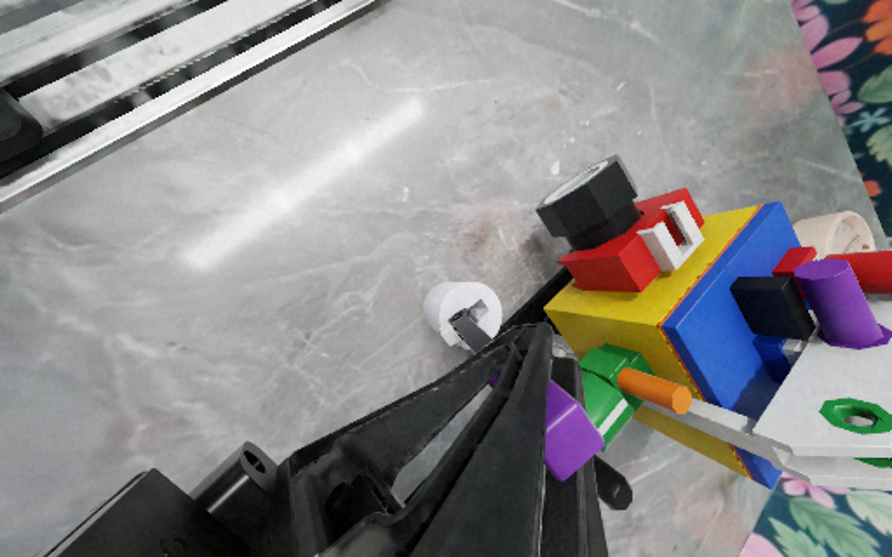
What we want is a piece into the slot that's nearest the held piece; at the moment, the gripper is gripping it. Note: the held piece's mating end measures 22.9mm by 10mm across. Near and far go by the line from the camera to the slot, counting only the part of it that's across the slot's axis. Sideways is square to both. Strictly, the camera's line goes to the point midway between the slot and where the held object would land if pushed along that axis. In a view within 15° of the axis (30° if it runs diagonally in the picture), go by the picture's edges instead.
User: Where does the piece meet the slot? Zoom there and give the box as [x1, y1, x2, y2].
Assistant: [380, 210, 560, 390]
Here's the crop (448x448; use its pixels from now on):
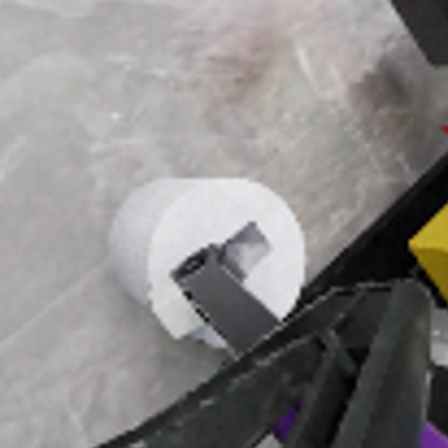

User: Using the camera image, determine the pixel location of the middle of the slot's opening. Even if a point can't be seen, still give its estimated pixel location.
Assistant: (231, 262)

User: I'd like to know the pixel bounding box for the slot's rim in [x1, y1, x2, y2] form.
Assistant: [185, 218, 274, 307]

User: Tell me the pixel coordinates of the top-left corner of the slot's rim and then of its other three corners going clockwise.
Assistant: (185, 275), (252, 218), (274, 249), (209, 307)

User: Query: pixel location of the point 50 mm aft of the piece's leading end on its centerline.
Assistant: (246, 346)

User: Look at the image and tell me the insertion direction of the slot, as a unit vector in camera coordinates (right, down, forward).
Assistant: [-0.29, 0.01, 0.96]

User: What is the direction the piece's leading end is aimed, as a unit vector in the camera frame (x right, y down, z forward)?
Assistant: [-0.16, -0.08, 0.98]

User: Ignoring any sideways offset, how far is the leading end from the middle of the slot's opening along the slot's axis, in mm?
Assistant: Hard to tell from this far: about 0 to 14 mm. A closer look would settle it.

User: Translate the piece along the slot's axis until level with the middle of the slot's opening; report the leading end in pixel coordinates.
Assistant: (188, 277)

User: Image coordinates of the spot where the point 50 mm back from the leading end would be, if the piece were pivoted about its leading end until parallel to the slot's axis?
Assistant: (280, 318)

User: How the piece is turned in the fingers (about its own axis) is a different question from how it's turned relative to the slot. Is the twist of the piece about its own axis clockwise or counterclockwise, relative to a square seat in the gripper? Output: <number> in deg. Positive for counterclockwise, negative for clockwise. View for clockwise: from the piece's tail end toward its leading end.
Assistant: -1

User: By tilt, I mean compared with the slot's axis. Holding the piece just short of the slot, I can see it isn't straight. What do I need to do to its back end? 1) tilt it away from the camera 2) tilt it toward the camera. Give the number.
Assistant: 1

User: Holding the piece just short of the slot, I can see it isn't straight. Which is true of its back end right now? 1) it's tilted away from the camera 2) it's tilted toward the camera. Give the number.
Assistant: 2

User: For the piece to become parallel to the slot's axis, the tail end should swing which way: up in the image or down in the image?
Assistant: up

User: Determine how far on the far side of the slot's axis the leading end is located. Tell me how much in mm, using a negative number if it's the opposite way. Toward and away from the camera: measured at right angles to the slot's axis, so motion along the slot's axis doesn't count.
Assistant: -9.8
